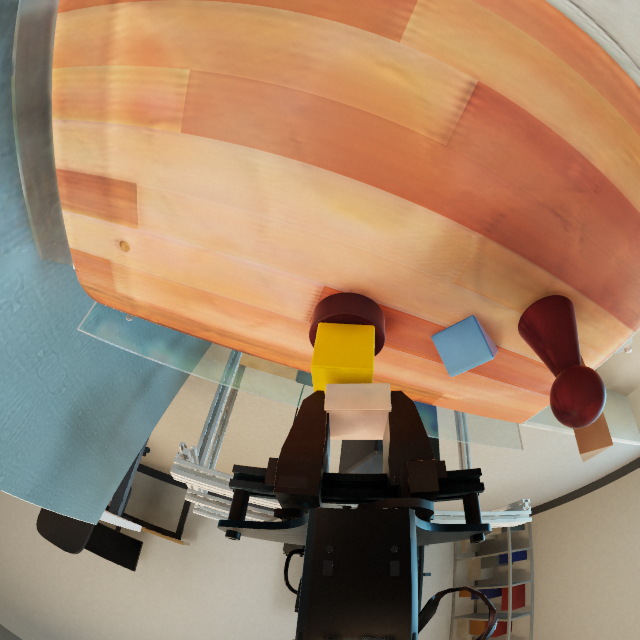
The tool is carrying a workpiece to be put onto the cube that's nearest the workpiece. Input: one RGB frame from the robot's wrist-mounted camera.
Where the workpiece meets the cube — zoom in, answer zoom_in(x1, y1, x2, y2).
zoom_in(270, 300, 430, 460)
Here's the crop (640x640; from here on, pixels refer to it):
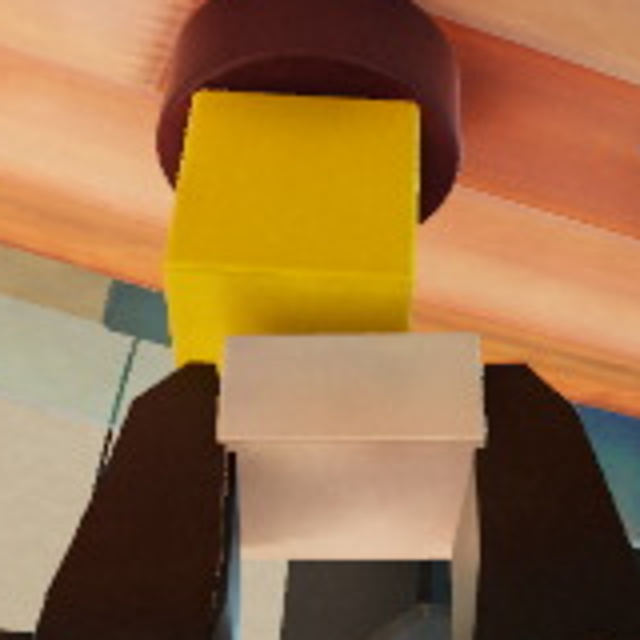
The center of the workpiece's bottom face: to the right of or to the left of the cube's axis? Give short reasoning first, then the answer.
Leading end at (351, 402), cube at (287, 345)
Gap along the axis ≈ 4.6 mm
Pushed straight on, it lands at (353, 369)
Its miss has a component of 68.4 px to the right
Scale that way ≈ 8.34 px/mm
Offset = 68.4 / 8.34 = 8.2 mm
So: right
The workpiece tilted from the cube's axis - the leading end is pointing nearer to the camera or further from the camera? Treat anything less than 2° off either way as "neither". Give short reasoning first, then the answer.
If it were straight, the workpiece would be seen about 59° from end-on
It's seen about 56° from end-on
Its back end leans 59 - 56 = 3° nearer to the camera, so its leading end points further from the camera
So: further
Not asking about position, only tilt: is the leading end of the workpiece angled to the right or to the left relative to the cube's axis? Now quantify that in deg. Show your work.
Leading end at (351, 402)
10 mm back along its center line: (351, 474)
If it were straight, that would be at (345, 476)
The difference has a component of 4.8 px to the right
At about 8.71 px/mm, that's 4.8 / 8.71 = 0.6 mm
Its back end leans asin(0.6 / 10) = 3° that way, so its leading end points to the left
So: left, 3°
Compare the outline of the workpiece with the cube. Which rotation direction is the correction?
Clockwise
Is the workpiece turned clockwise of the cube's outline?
No.
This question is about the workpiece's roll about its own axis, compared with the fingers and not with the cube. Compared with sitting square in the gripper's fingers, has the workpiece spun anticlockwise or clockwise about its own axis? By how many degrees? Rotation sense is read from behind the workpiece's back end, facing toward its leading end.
anticlockwise, 2°
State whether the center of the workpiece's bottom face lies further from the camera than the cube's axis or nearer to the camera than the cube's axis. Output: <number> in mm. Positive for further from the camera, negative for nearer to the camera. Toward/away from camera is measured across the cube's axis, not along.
4.4
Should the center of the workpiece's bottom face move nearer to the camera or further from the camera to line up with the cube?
nearer
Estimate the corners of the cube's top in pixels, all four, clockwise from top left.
(159, 265), (417, 282), (398, 412), (176, 396)
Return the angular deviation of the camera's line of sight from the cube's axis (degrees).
57°
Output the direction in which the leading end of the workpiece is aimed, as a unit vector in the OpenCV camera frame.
[0.07, -0.67, 0.74]
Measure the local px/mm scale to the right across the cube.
8.4
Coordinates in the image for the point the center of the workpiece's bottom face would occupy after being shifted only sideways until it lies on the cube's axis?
(283, 378)
